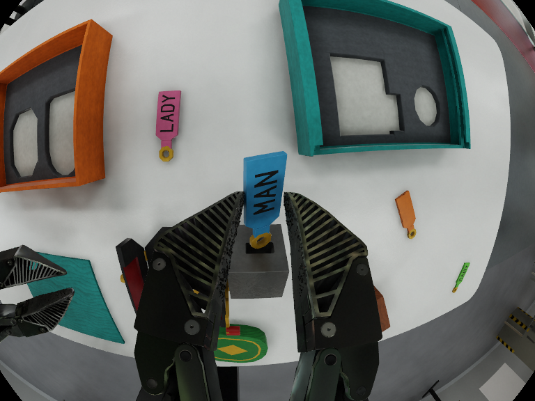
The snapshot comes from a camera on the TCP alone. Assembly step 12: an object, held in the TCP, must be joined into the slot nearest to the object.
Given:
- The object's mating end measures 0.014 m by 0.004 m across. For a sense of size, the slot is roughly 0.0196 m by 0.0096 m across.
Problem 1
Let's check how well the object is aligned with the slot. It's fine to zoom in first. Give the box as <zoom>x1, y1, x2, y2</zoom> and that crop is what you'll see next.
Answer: <zoom>210, 180, 310, 280</zoom>
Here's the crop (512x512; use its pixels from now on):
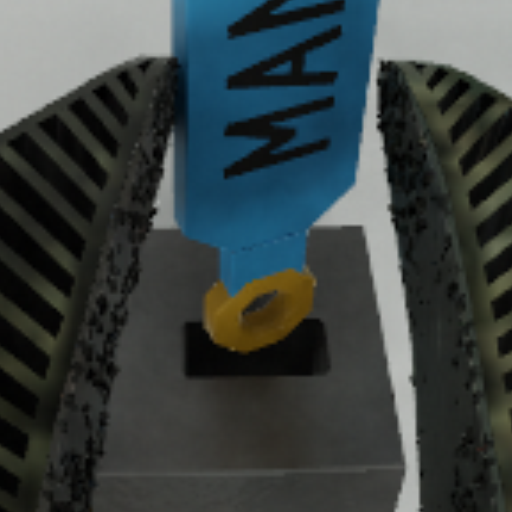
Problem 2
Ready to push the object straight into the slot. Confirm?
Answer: Not yet. Roll the object 22° clockwise, as seen from its back end. Then guide it straight in.
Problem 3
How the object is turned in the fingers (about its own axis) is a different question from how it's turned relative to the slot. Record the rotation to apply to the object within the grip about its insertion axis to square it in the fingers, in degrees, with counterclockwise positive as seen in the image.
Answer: -28°
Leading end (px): (257, 337)
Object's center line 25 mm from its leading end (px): (266, 200)
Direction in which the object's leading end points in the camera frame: [-0.06, 0.78, 0.63]
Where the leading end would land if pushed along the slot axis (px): (256, 344)
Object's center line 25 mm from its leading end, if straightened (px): (267, 201)
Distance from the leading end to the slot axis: 1 mm
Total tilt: 1°
